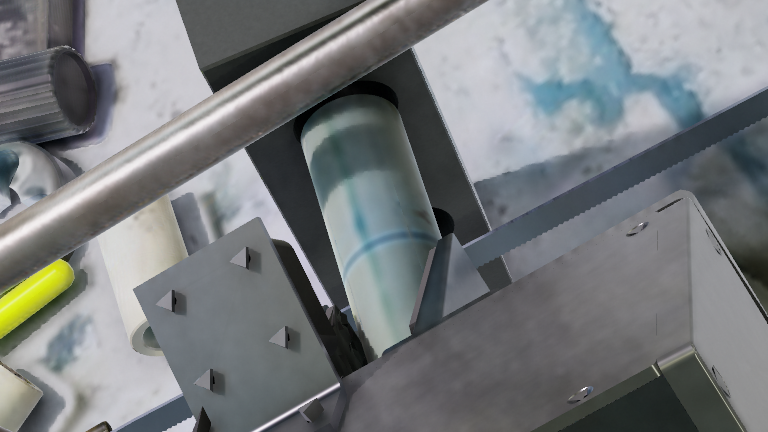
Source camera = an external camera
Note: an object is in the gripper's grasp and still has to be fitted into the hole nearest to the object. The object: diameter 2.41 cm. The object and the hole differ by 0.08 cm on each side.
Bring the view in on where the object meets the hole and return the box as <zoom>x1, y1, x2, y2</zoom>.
<zoom>230, 40, 590, 400</zoom>
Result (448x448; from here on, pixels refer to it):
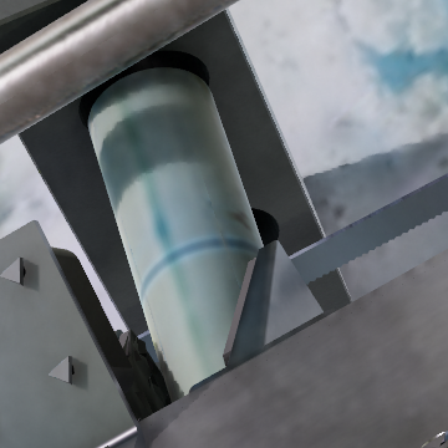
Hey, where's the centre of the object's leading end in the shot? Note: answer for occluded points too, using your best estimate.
(150, 111)
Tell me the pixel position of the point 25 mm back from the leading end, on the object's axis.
(181, 207)
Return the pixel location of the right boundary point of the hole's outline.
(208, 70)
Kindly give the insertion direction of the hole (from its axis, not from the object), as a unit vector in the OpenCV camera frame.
[-0.30, -0.78, 0.54]
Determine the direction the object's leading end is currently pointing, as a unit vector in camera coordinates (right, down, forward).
[-0.23, -0.73, 0.65]
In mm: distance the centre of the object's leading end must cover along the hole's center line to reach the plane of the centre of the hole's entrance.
3.9 mm
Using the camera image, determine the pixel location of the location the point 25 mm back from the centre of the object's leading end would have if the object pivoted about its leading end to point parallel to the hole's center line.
(189, 215)
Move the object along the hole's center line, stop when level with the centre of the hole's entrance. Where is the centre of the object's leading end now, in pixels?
(144, 95)
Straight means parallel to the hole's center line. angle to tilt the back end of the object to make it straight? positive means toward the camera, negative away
-7°
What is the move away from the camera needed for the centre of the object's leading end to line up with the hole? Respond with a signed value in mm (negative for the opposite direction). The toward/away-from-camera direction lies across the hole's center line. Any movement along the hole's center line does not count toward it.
-0.1
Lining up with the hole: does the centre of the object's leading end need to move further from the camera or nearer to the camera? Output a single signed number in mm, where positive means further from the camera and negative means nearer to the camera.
-0.1
